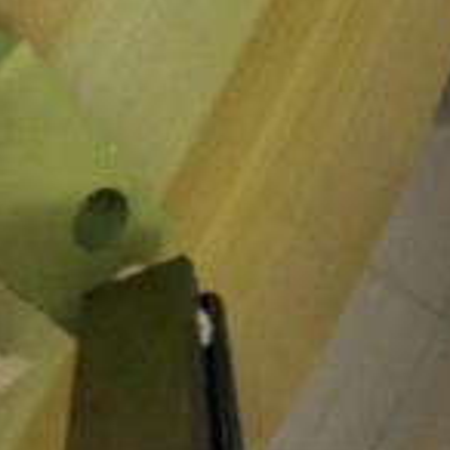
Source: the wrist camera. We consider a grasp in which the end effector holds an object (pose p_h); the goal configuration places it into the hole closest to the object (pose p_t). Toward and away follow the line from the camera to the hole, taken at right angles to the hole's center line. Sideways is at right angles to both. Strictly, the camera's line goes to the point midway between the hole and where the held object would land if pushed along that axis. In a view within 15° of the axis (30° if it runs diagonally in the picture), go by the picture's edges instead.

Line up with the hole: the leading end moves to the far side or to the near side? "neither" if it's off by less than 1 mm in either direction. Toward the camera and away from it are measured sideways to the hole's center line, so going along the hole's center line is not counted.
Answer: near side
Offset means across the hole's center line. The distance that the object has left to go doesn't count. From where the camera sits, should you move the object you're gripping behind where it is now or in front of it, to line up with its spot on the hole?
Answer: In front
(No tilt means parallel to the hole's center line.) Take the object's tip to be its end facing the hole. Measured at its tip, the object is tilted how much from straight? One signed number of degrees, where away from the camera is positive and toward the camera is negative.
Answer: +8°
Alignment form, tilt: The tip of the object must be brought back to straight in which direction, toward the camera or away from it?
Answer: The tip must be brought back 8° toward the camera.
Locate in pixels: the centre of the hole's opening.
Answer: [101, 220]
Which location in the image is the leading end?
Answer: [132, 291]
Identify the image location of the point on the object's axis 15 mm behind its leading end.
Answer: [175, 318]
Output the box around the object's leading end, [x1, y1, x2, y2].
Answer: [108, 265, 155, 317]
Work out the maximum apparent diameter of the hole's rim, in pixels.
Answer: 69
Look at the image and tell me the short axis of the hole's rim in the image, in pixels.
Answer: 50
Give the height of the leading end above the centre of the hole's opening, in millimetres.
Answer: 3
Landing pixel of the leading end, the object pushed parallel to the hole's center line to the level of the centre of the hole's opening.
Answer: [122, 285]
